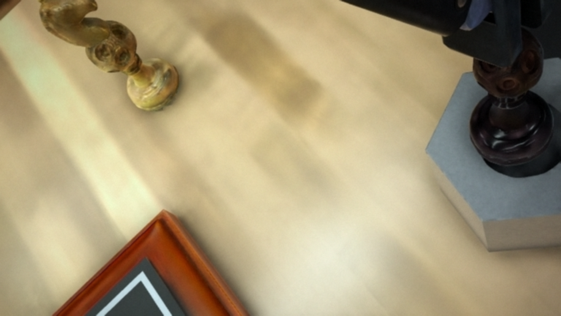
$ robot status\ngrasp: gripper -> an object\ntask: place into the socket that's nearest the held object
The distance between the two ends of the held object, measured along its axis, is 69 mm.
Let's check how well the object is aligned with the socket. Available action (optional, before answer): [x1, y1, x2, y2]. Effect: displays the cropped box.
[391, 80, 561, 250]
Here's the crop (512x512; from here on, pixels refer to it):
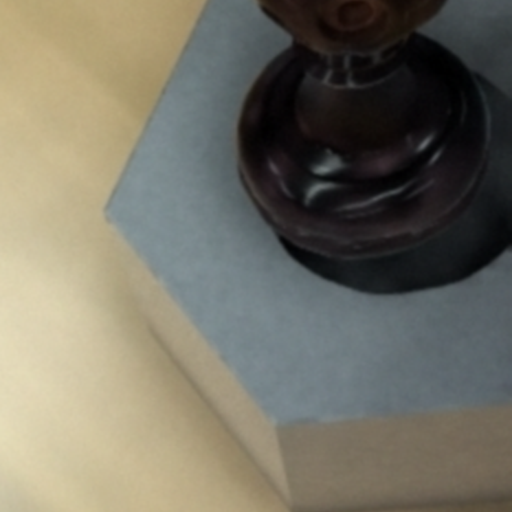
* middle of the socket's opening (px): (393, 171)
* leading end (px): (361, 159)
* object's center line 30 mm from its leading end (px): (349, 19)
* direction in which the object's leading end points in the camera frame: [0.35, 0.46, 0.81]
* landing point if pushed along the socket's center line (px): (361, 165)
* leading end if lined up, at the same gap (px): (393, 165)
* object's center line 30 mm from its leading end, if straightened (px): (357, 50)

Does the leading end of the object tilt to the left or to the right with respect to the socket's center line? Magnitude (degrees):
right, 1 degree

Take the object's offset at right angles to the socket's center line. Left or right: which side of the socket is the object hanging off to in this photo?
left

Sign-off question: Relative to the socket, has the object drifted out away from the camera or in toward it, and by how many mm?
Out away from the camera, 0.9 mm

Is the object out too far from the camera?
Yes

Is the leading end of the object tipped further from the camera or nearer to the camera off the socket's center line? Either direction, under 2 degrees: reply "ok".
nearer
